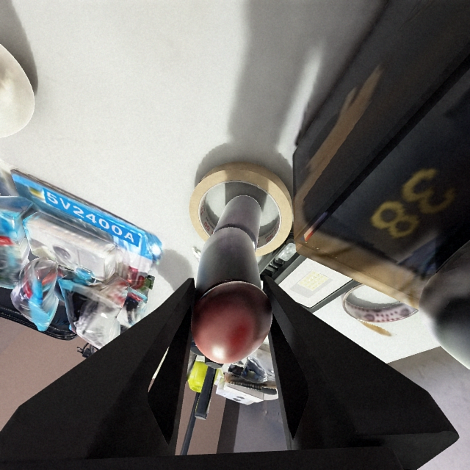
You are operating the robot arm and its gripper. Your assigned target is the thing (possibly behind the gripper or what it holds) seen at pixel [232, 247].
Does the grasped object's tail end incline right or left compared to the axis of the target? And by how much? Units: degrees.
Right, 9°

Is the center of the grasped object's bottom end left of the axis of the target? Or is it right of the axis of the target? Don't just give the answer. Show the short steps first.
Leading end at (227, 257), target at (232, 247)
Gap along the axis ≈ 17.4 mm
Pushed straight on, it lands at (231, 242)
Its miss has a component of 2.1 px left
Scale that way ≈ 1.21 px/mm
Offset = 2.1 / 1.21 = 1.7 mm
Final answer: Left

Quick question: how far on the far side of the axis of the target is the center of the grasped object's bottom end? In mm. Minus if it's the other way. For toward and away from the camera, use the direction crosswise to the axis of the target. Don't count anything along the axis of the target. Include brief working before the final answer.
Leading end at (227, 257), target at (232, 247)
Gap along the axis ≈ 17.4 mm
Pushed straight on, it lands at (231, 242)
Its miss has a component of 4.5 px toward the camera
Scale that way ≈ 0.89 px/mm
Offset = 4.5 / 0.89 = 5.1 mm
Final answer: -5.1

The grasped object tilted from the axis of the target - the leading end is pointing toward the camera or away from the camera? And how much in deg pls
Away, 19°
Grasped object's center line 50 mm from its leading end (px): (228, 303)
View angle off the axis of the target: 43°
